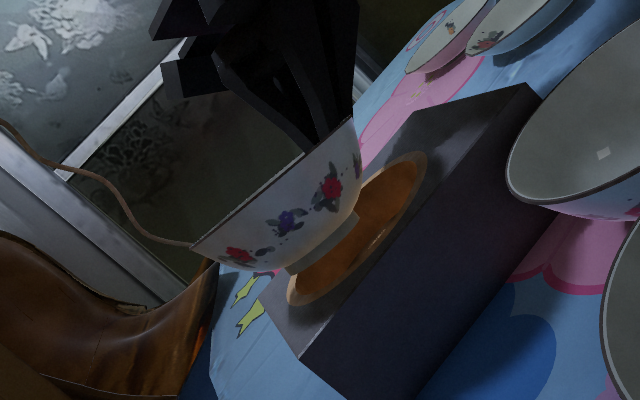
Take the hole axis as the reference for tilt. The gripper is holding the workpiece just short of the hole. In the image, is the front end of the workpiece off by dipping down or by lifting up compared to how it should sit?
down
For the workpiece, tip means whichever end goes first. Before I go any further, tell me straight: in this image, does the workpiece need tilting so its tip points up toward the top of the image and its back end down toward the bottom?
Yes
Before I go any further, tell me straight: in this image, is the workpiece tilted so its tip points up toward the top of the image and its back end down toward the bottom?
No
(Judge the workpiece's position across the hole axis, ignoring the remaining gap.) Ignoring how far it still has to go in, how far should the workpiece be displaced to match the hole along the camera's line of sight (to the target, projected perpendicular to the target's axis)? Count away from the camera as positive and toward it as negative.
+6.5 mm
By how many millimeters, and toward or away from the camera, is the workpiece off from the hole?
6.5 mm toward the camera.
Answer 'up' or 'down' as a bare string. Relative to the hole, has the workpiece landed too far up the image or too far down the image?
down
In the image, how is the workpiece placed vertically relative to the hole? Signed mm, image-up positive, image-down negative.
-15.3 mm
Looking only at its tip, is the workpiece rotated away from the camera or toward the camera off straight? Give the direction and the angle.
Toward the camera, 6°
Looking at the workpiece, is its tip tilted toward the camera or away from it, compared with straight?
toward
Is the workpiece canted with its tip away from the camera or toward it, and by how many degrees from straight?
Tip toward the camera, 6°
